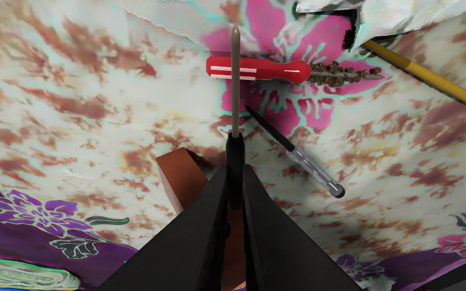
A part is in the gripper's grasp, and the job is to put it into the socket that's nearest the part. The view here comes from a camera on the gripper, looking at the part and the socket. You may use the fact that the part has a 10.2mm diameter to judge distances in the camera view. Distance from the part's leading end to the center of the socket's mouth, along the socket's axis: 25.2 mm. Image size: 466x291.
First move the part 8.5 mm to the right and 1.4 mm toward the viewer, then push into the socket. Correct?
No. That move goes the wrong way. Shift the part 8.5 mm to the left and 1.4 mm toward the viewer. Then slide it straight in.
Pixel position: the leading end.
(235, 204)
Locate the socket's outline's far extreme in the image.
(220, 220)
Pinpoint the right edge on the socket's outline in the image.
(231, 229)
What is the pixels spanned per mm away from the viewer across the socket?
1.5
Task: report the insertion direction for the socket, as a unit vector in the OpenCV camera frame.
[-0.01, 0.72, 0.69]
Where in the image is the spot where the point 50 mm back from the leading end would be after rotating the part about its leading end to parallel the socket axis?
(237, 135)
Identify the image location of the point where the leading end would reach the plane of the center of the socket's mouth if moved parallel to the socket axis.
(234, 227)
